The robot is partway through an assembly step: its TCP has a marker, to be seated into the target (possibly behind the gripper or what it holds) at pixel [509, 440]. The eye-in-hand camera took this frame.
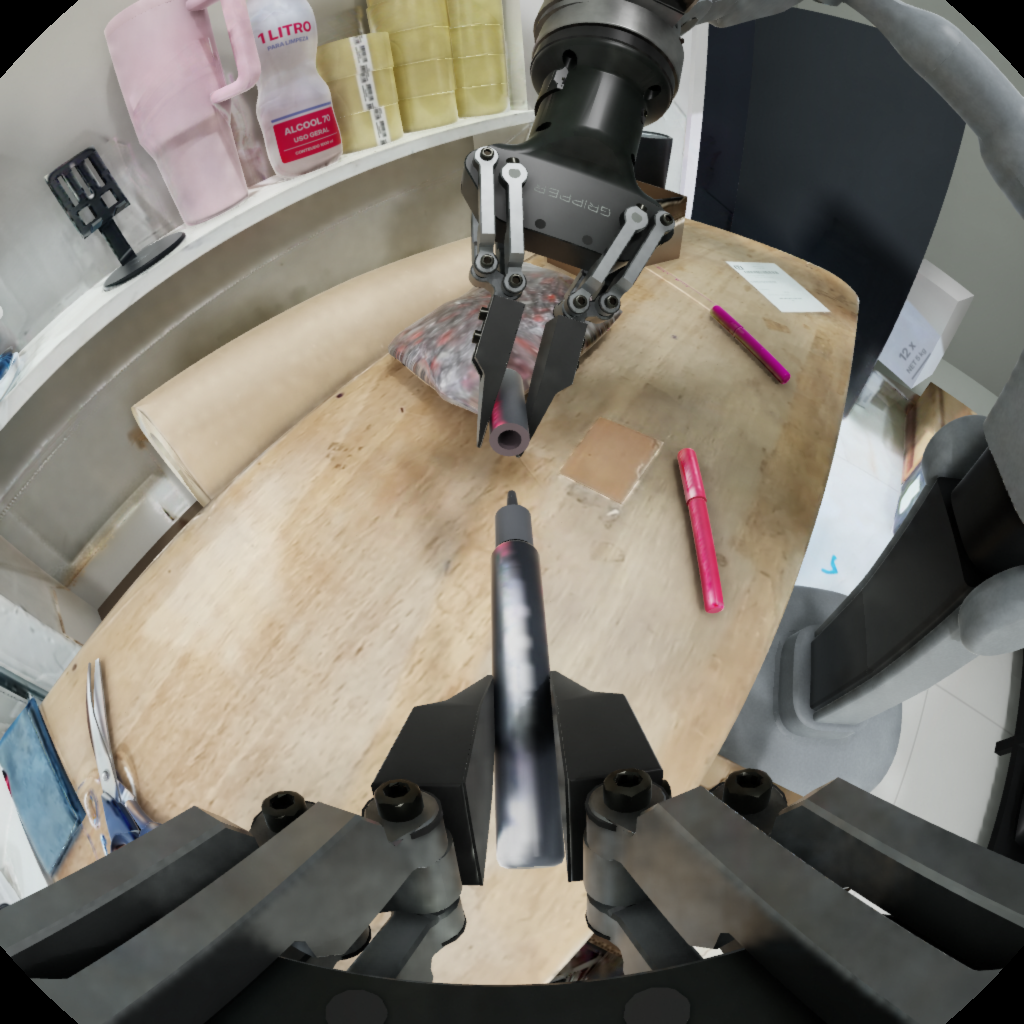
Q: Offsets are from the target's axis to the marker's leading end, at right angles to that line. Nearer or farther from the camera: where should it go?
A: nearer
